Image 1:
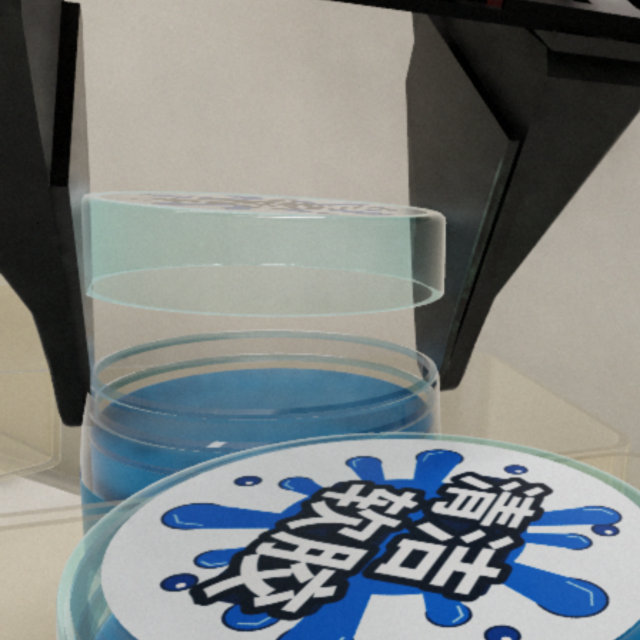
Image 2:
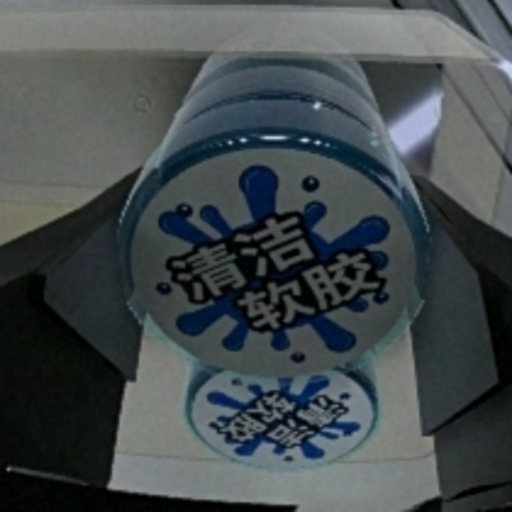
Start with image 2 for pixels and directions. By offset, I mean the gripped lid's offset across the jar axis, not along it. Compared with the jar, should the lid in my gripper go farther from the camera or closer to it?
It should go farther from the camera.
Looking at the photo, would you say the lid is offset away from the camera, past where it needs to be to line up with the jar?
No
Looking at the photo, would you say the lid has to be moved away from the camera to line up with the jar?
Yes
